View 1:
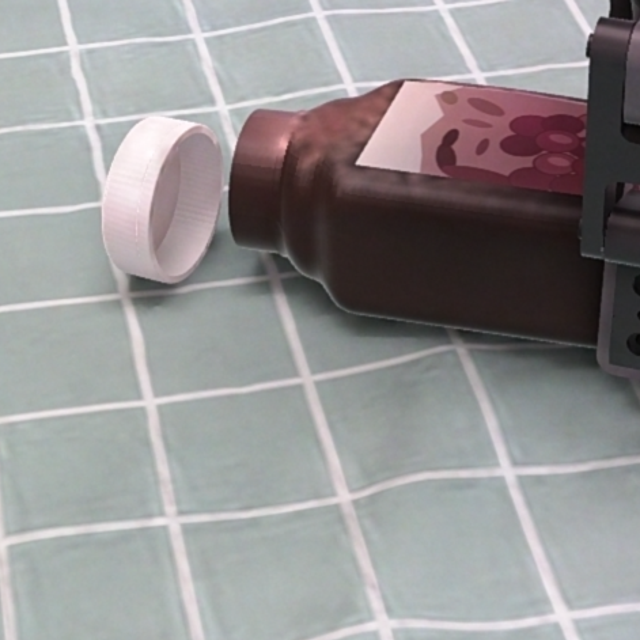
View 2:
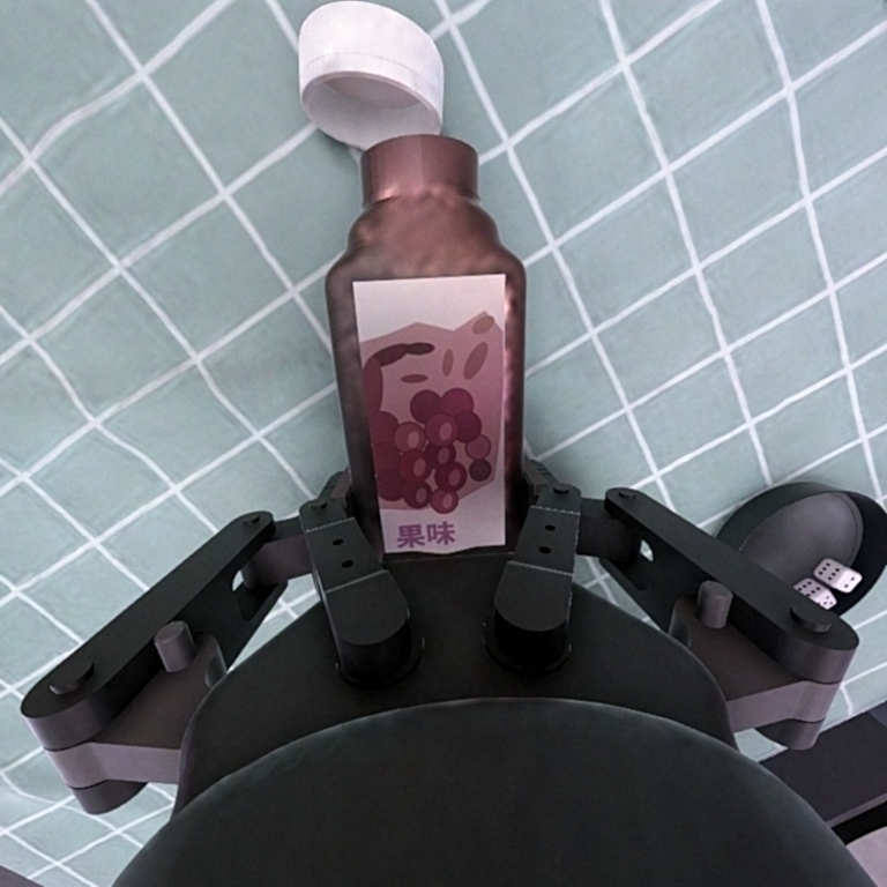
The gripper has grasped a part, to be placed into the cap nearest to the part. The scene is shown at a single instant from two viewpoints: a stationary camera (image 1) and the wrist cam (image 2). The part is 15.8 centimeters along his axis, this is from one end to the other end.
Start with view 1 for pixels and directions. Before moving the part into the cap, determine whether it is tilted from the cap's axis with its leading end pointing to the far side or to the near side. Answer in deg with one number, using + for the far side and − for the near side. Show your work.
Leading end at (251, 178)
50 mm back along its center line: (442, 203)
If it were straight, that would be at (433, 218)
The difference has a component of 6.8 px to the far side
At about 1.36 px/mm, that's 6.8 / 1.36 = 5.0 mm
Its rear end leans asin(5.0 / 50) = 6° that way, so its leading end points to the near side
=> -6
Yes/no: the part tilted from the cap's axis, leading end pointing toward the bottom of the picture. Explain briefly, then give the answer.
Leading end at (251, 178)
50 mm back along its center line: (442, 203)
If it were straight, that would be at (433, 218)
The difference has a component of 16.5 px toward the top of the picture
At about 4.08 px/mm, that's 16.5 / 4.08 = 4.0 mm
Its rear end leans asin(4.0 / 50) = 5° that way, so its leading end points toward the bottom of the picture
=> yes
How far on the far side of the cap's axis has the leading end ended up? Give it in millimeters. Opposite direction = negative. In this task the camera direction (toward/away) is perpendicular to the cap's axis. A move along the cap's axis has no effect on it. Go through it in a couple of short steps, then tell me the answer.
View 1: leading end at (251, 178), cap at (187, 204)
View 2: leading end at (419, 165), cap at (373, 119)
Let g be the gap along the axis, d the offset away from view 1's camera, and s the offset downward in view 1
s ≈ -10.0 mm
In view 1 it looks 14.5 mm out along the axis: 0.9 g + 0.43 d = 14.5
In view 2 it looks 13.7 mm across the axis (right is positive): 0.9 d - 0.45 s = 13.7
Solving: g = 11.2 mm, d = 10.2 mm
=> 10.2
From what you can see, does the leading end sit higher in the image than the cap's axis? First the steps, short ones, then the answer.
Leading end at (251, 178), cap at (187, 204)
Gap along the axis ≈ 11.2 mm
Pushed straight in, it lands at (212, 169)
Its miss has a component of 39.7 px toward the top of the picture
Scale that way ≈ 3.96 px/mm
Offset = 39.7 / 3.96 = 10.0 mm
=> yes
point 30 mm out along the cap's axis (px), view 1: (294, 228)
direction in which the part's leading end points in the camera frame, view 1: [-0.94, -0.15, 0.30]
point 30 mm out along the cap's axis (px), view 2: (372, 232)
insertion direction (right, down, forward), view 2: [0.07, -0.95, -0.29]
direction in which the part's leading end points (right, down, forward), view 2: [-0.06, -0.96, -0.29]
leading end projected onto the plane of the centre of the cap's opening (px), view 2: (421, 120)
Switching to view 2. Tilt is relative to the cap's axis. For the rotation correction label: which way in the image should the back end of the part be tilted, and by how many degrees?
Left, 7°
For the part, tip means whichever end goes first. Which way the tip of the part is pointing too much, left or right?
It points too much to the left.
